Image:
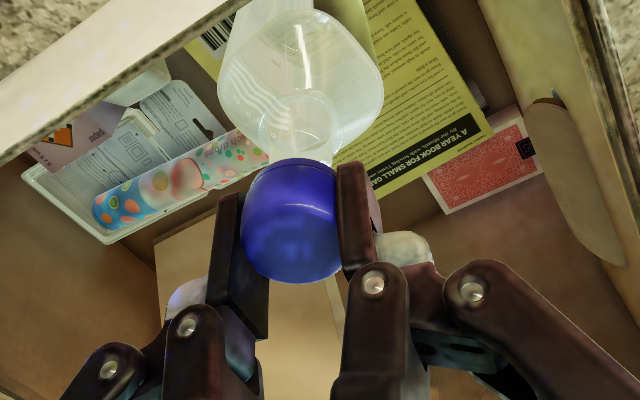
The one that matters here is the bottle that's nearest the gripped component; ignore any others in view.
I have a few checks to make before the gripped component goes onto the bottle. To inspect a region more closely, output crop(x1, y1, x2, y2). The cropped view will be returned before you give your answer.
crop(80, 0, 430, 350)
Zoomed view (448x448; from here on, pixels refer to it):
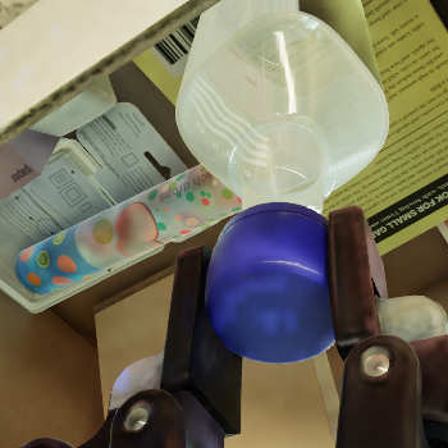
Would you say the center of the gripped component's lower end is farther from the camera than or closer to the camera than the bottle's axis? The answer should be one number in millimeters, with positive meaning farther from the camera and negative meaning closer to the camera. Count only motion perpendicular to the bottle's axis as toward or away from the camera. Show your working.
Leading end at (280, 252), bottle at (282, 207)
Gap along the axis ≈ 36.2 mm
Pushed straight on, it lands at (281, 166)
Its miss has a component of 41.4 px closer to the camera
Scale that way ≈ 3.03 px/mm
Offset = 41.4 / 3.03 = 13.7 mm
Answer: -13.7
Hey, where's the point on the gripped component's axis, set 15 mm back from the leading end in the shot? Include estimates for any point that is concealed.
(278, 296)
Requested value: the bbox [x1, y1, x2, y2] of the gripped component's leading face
[216, 199, 343, 298]
